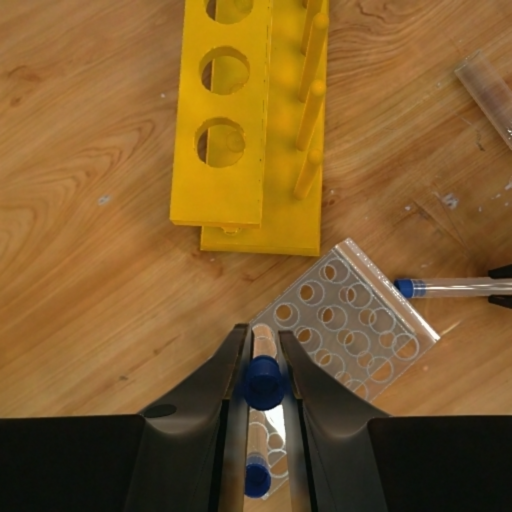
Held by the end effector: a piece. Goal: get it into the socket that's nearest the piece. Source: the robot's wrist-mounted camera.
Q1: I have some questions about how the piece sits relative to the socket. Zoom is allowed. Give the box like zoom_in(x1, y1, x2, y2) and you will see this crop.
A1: zoom_in(220, 310, 320, 410)
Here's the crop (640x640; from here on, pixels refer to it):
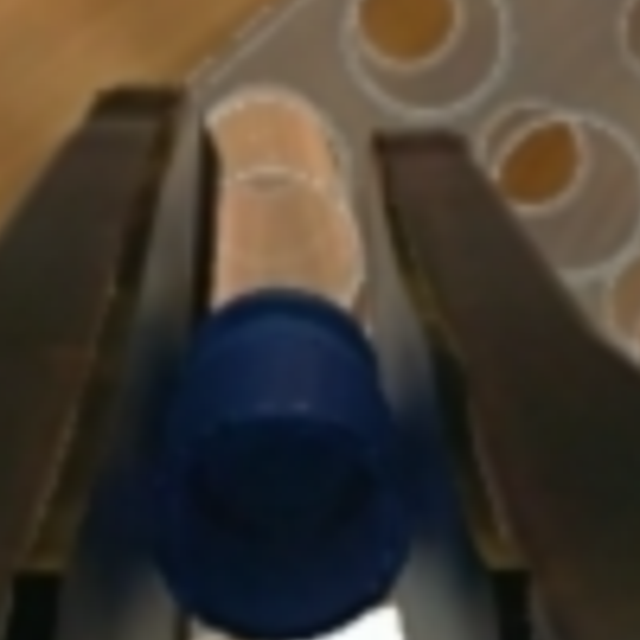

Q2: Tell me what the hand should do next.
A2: Swing the piece's tail end 16° toward the top of the picture, pivoting on its leading end. Shift the piece 1 mm toward the top of the picture. Then guide it straight in.

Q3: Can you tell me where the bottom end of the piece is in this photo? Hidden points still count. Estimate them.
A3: [280, 365]

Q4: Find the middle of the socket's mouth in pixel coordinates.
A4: [272, 257]

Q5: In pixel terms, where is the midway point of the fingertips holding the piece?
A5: [277, 92]

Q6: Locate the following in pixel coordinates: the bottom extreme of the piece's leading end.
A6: [281, 454]

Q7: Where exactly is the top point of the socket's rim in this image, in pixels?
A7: [271, 171]

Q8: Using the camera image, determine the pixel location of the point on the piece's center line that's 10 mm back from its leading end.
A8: [279, 460]

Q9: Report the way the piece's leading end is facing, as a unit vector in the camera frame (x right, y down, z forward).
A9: [0.03, -0.19, 0.98]

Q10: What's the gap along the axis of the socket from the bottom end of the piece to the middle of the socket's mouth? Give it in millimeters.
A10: Unclear from nearly end-on: roughly 12 to 29 mm. A side view would settle it.

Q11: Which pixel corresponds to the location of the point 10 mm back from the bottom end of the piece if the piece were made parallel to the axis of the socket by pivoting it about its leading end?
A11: [281, 407]

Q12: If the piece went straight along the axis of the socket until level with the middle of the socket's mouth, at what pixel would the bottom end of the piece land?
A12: [278, 278]

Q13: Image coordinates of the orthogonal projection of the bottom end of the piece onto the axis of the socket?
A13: [273, 340]
